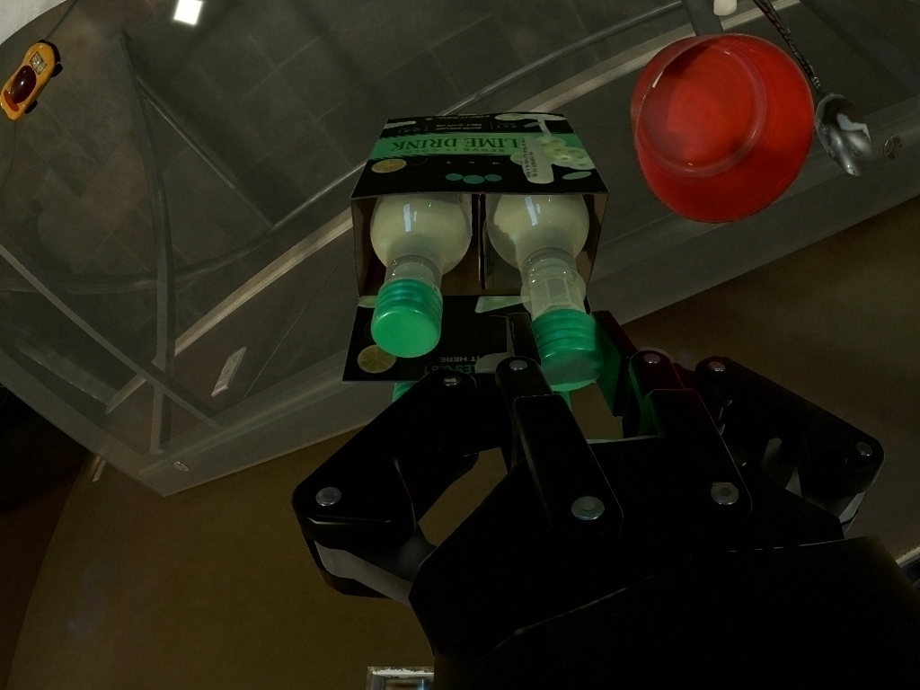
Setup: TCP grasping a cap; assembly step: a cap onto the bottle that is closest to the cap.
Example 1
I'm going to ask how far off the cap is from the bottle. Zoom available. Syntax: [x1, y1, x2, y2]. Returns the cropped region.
[480, 280, 610, 410]
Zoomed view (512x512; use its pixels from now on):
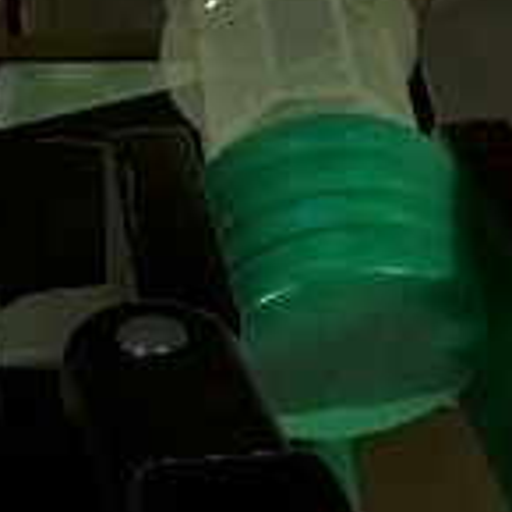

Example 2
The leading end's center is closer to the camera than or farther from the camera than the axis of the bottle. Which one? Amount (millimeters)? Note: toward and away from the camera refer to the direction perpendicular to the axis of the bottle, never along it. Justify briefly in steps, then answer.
Leading end at [319, 203], bottle at [313, 165]
Gap along the axis ≈ 4.7 mm
Pushed straight on, it lands at [312, 167]
Its miss has a component of 1.8 px farther from the camera
Scale that way ≈ 7.99 px/mm
Offset = 1.8 / 7.99 = 0.2 mm
Final answer: farther, 0.2 mm

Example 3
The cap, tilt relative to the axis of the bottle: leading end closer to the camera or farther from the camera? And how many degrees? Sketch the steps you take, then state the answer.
Leading end at [319, 203]
10 mm back along its center line: [334, 293]
If it were straight, that would be at [334, 284]
The difference has a component of 9.5 px farther from the camera
At about 7.92 px/mm, that's 9.5 / 7.92 = 1.2 mm
Its rear end leans asin(1.2 / 10) = 7° that way, so its leading end points closer to the camera
Final answer: closer, 7 degrees

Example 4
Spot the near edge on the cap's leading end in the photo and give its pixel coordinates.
[300, 110]

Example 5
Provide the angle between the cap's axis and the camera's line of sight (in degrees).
52 degrees

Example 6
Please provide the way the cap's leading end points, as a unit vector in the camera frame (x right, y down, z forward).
[0.00, -0.79, 0.61]

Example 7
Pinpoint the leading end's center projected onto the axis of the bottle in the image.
[320, 201]
